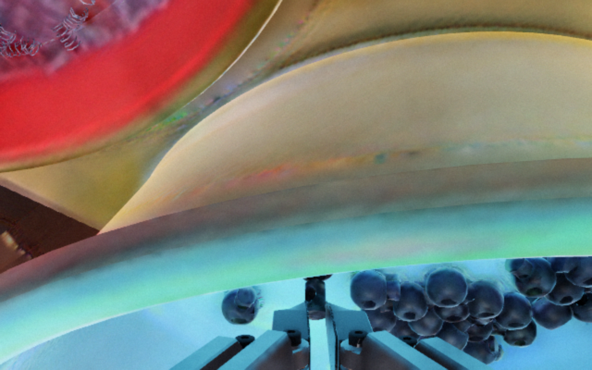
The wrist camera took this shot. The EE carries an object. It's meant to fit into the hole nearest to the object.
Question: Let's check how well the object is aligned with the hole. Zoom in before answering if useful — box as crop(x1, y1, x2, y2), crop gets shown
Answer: crop(290, 260, 390, 360)
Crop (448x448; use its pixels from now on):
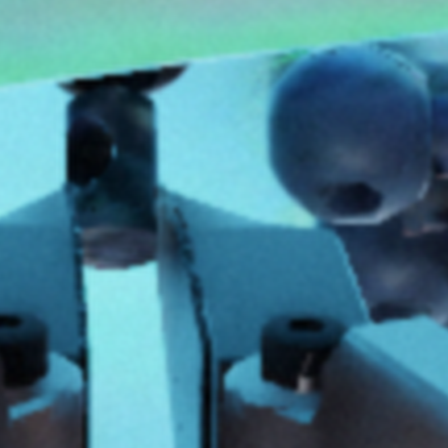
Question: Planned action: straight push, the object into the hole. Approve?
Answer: Yes. It's lined up and straight, so slide it straight in.
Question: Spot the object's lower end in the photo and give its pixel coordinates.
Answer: [110, 88]
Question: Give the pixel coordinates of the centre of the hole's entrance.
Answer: [112, 71]
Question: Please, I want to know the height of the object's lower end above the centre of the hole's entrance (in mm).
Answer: 2
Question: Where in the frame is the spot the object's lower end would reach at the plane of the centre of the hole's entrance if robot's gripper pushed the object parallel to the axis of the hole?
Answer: [109, 71]
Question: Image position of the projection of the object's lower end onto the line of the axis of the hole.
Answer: [113, 87]
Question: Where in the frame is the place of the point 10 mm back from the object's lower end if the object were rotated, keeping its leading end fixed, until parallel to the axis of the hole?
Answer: [111, 190]
